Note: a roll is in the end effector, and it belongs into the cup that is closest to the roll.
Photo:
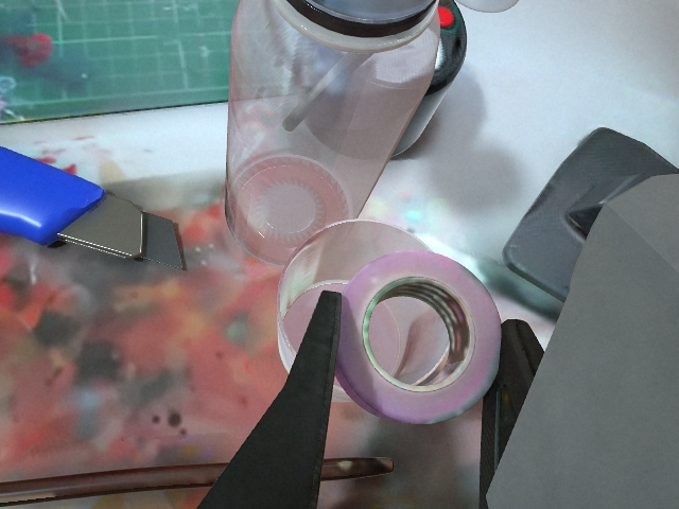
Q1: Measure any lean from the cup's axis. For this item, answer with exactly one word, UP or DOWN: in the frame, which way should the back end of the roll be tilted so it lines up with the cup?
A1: UP
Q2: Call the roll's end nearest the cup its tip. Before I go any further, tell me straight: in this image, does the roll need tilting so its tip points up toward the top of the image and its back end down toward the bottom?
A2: No
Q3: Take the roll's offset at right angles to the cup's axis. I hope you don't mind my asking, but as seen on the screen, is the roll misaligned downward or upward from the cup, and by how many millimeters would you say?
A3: Downward, 13.6 mm
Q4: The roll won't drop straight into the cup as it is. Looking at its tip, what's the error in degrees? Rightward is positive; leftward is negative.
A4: +4°
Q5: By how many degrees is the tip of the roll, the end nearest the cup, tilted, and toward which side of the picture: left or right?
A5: 4° to the right
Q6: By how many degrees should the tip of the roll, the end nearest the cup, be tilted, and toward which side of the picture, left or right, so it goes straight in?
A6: 4° to the left
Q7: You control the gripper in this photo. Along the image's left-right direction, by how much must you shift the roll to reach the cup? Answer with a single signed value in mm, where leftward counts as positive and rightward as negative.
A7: +7.3 mm
